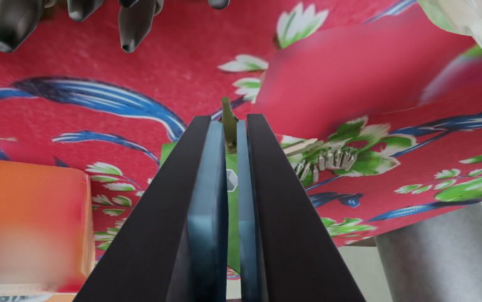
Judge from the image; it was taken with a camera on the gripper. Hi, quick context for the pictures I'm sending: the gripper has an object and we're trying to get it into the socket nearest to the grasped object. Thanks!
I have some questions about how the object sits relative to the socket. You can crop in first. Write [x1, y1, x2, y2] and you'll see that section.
[170, 70, 310, 210]
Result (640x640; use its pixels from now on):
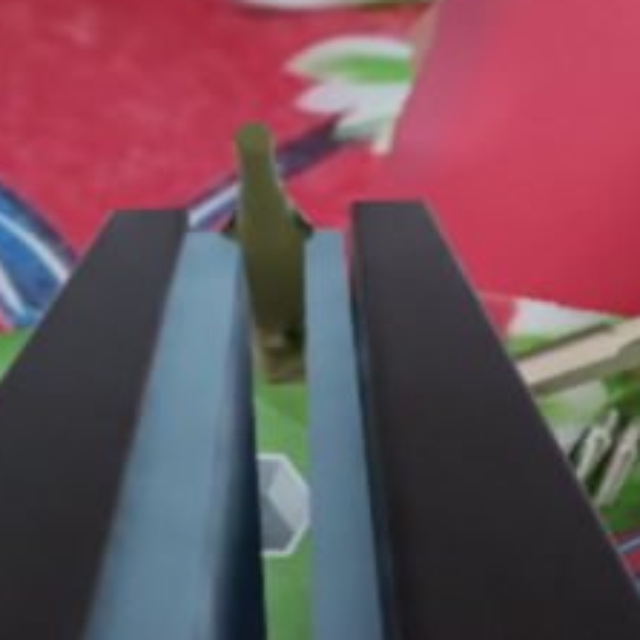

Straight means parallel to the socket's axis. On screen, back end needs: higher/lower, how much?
Lower, 7°

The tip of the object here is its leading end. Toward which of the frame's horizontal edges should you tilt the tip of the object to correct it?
Toward the top edge

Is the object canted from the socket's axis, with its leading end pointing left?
No

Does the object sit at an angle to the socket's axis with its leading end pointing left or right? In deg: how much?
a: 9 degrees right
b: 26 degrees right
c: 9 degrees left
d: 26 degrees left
a

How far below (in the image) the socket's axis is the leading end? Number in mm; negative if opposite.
-2.9

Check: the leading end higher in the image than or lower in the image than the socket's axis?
Higher

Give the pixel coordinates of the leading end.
(287, 360)

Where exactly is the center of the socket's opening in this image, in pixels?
(252, 504)

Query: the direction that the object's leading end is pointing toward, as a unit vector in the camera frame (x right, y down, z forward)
[0.04, 0.40, 0.91]

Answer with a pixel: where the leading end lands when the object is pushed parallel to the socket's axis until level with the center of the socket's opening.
(251, 470)

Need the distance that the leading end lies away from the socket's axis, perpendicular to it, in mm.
3.0 mm
